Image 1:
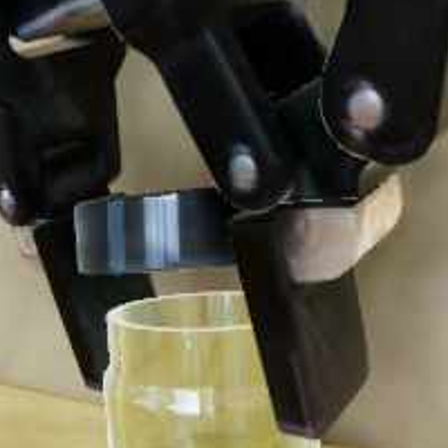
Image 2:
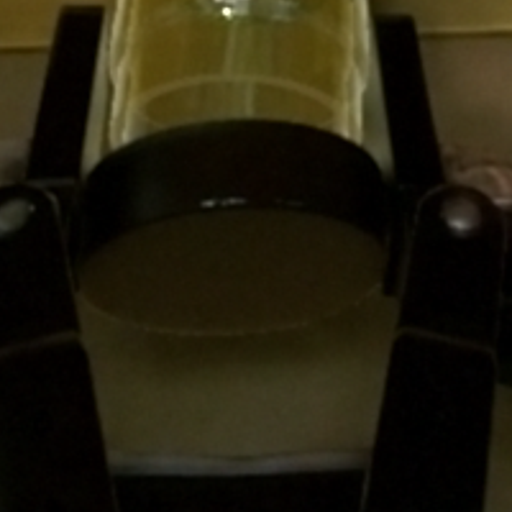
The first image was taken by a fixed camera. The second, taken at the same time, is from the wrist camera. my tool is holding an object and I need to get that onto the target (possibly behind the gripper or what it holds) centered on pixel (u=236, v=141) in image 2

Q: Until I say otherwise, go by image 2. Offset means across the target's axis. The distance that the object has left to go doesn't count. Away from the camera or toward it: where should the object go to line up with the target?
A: Away from it
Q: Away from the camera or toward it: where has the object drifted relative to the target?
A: Toward it
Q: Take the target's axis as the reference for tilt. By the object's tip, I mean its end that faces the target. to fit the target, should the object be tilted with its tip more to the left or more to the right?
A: right
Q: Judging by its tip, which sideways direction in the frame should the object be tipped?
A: Right
